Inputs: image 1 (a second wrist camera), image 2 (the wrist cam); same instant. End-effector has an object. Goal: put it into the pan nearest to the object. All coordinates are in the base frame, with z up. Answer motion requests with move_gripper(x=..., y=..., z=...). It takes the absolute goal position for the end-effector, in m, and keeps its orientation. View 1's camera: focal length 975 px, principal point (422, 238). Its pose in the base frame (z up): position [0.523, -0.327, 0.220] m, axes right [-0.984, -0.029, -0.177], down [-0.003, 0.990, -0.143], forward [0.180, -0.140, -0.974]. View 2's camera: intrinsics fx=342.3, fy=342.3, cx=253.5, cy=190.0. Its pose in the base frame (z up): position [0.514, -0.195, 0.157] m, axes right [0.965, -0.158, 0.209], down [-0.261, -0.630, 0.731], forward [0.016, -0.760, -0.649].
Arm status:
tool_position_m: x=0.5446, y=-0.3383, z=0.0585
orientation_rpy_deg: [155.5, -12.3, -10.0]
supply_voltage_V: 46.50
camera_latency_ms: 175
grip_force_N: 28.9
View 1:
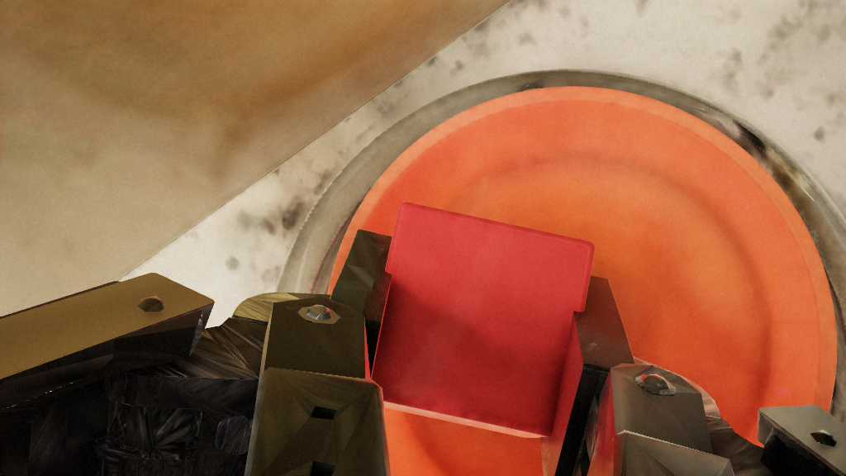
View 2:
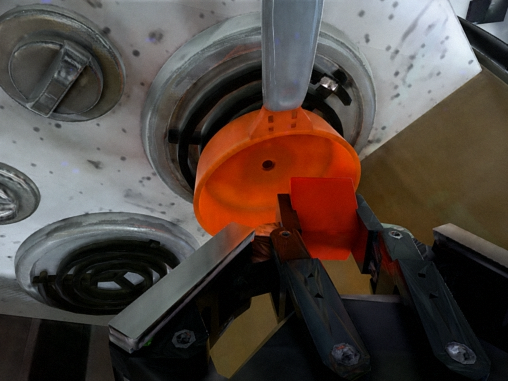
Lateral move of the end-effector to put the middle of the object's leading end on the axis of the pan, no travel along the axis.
move_gripper(x=0.5266, y=-0.3399, z=0.0585)

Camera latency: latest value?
175 ms

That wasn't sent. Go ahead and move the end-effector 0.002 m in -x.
move_gripper(x=0.5426, y=-0.3383, z=0.0585)
